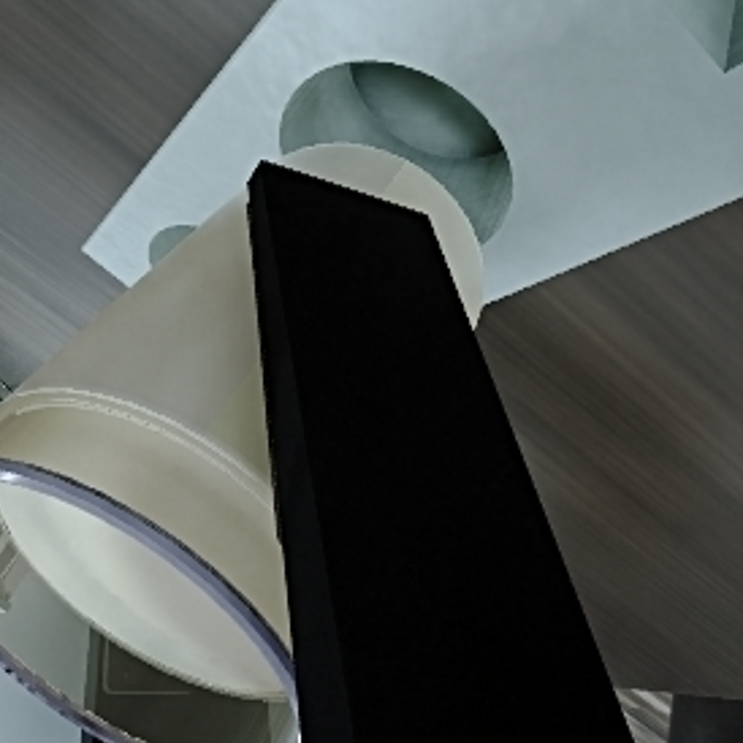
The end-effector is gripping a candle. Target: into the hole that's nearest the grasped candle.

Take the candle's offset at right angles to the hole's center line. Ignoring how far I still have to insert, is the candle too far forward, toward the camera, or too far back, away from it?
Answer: It's too far back.
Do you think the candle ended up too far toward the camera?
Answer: No
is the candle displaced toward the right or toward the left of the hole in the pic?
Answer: toward the right
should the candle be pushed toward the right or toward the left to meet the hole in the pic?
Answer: toward the left
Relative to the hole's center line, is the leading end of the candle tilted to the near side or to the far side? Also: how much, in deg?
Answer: 15° to the far side
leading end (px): (357, 261)
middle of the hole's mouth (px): (389, 172)
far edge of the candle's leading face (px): (310, 340)
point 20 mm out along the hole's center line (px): (353, 235)
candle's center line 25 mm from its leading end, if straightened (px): (303, 358)
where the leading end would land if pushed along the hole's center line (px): (396, 189)
